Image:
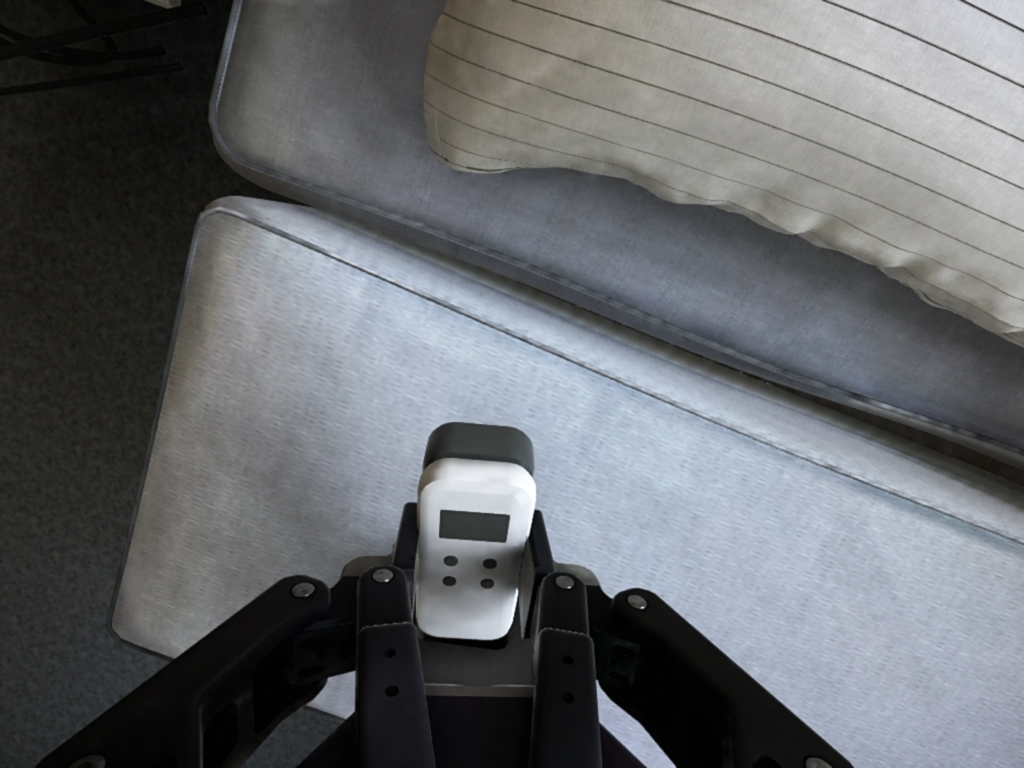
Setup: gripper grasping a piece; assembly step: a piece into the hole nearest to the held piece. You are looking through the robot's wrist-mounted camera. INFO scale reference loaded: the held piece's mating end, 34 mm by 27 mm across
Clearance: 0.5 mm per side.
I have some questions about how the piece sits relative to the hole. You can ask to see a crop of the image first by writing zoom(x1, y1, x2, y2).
zoom(310, 338, 740, 768)
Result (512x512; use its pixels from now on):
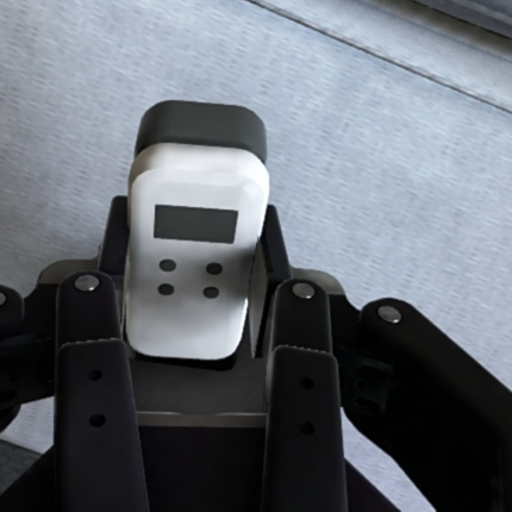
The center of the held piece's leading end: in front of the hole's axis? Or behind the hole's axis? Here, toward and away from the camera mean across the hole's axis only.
In front
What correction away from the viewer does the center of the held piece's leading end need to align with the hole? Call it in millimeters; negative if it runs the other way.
3
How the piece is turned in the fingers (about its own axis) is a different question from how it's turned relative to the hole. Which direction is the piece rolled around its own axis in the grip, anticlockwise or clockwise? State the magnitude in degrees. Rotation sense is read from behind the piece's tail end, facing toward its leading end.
Clockwise, 2.6°
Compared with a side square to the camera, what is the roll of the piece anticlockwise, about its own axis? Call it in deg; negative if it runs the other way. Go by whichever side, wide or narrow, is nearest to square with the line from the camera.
0.9
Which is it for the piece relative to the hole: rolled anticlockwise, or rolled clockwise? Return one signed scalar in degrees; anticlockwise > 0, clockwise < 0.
4.5
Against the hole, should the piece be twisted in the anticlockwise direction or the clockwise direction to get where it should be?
clockwise
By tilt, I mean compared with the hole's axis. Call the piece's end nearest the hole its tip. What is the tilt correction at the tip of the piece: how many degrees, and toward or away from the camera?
6.1° toward the camera
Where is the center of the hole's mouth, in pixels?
(185, 327)
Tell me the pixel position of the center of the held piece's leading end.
(184, 321)
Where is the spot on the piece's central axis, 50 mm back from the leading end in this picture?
(195, 214)
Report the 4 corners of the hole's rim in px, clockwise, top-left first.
(141, 286), (241, 299), (235, 373), (122, 358)
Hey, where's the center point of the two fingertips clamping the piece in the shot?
(190, 230)
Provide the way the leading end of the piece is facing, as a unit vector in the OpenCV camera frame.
[-0.11, 0.82, 0.55]
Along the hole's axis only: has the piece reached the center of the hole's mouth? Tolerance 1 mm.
No
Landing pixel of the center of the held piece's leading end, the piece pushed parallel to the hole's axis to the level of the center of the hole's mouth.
(183, 335)
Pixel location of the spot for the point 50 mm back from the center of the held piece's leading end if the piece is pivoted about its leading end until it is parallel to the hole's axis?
(195, 200)
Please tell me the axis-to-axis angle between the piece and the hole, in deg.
6.1°
